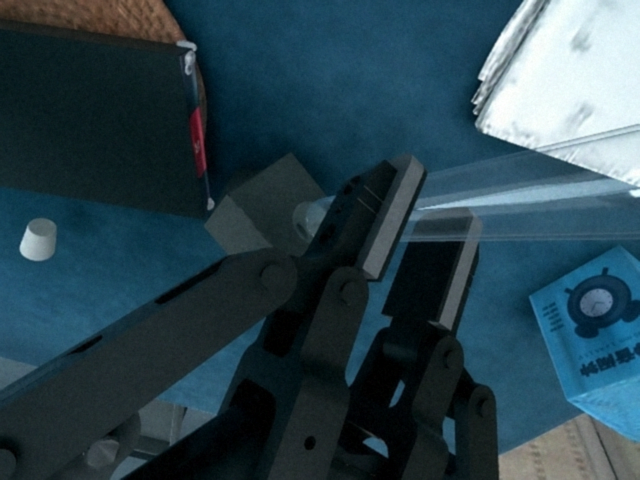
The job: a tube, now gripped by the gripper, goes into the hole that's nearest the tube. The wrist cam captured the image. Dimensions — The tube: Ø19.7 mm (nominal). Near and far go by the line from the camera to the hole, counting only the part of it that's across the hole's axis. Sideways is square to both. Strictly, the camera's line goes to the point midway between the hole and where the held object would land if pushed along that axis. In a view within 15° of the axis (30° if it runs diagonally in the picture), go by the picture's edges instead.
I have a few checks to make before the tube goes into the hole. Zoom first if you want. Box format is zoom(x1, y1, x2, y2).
zoom(240, 160, 370, 290)
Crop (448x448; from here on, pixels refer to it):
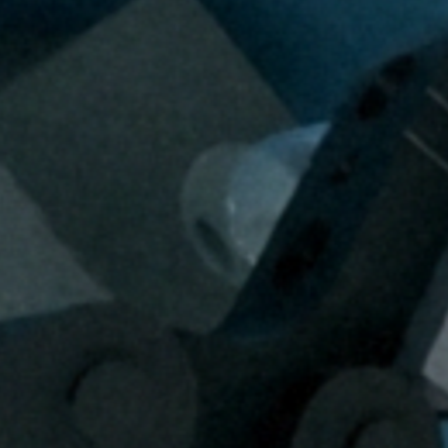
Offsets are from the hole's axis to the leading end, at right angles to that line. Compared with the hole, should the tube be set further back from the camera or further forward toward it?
Further back
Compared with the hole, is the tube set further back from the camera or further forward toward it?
Further forward
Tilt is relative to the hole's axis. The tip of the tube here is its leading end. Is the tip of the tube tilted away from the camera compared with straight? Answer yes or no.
yes
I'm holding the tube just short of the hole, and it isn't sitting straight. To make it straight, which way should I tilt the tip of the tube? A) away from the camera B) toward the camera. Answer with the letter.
B
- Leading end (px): [292, 208]
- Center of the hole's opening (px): [252, 216]
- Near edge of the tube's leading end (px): [234, 245]
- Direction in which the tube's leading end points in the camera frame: [-0.46, 0.01, 0.89]
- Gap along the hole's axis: 1.83 cm
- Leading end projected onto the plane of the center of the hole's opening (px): [225, 255]
